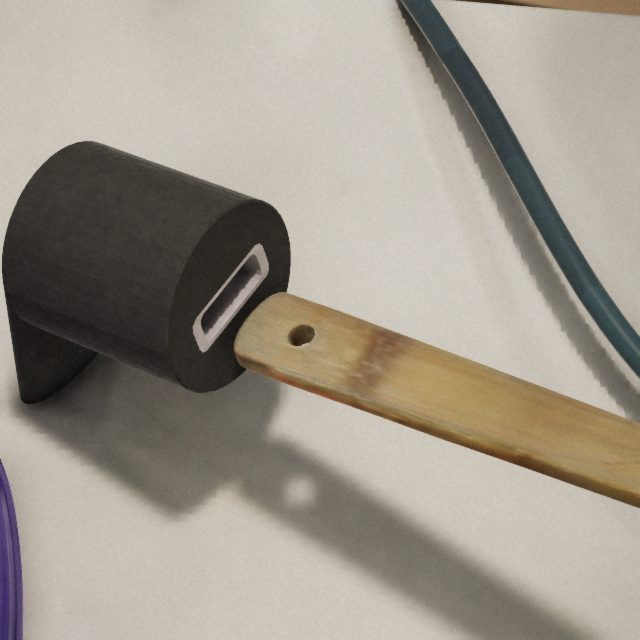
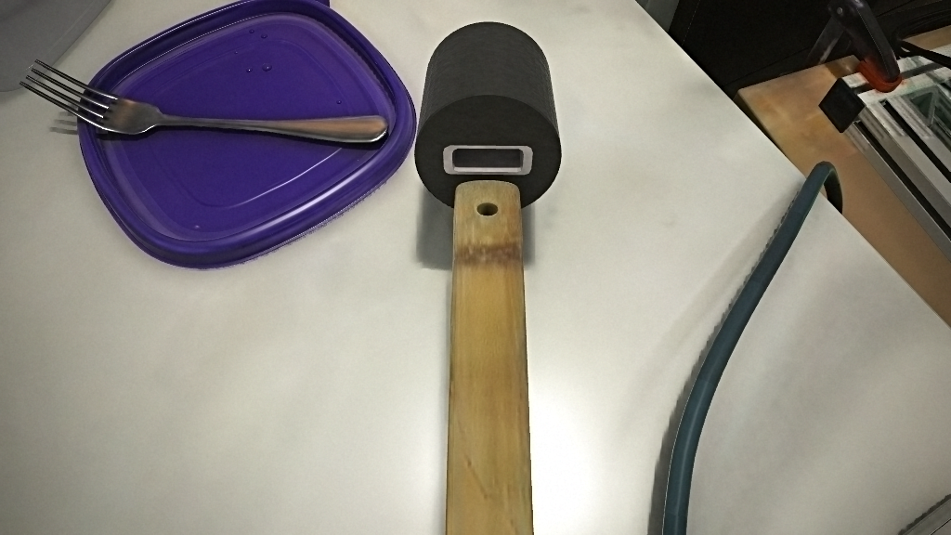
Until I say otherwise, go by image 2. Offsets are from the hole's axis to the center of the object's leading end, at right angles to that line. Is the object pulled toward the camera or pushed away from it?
pushed

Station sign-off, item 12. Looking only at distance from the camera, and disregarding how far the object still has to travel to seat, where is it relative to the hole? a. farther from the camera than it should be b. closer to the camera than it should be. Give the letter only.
a

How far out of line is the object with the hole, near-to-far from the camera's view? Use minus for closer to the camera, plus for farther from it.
+10.0 mm
